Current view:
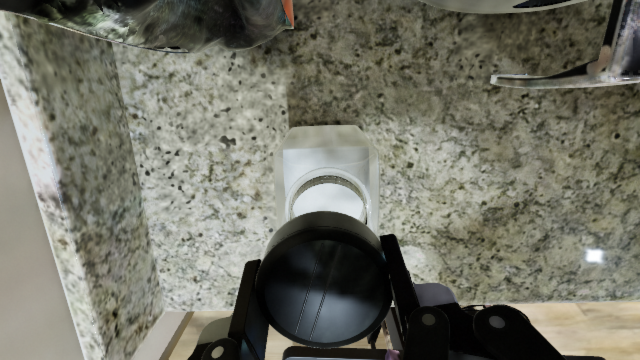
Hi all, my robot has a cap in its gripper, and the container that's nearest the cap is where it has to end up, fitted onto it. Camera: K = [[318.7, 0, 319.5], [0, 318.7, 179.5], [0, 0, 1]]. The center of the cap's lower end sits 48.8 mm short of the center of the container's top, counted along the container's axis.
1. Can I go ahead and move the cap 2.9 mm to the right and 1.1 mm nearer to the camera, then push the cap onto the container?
Yes. It's already straight, so go ahead.
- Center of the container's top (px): [328, 220]
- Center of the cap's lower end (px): [324, 266]
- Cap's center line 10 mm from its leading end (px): [324, 279]
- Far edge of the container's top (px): [329, 256]
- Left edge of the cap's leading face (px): [264, 268]
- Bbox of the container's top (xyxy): [287, 181, 369, 256]
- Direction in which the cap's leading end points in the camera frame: [0.02, -0.29, 0.96]
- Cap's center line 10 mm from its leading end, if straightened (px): [324, 279]
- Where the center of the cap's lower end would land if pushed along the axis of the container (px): [323, 221]
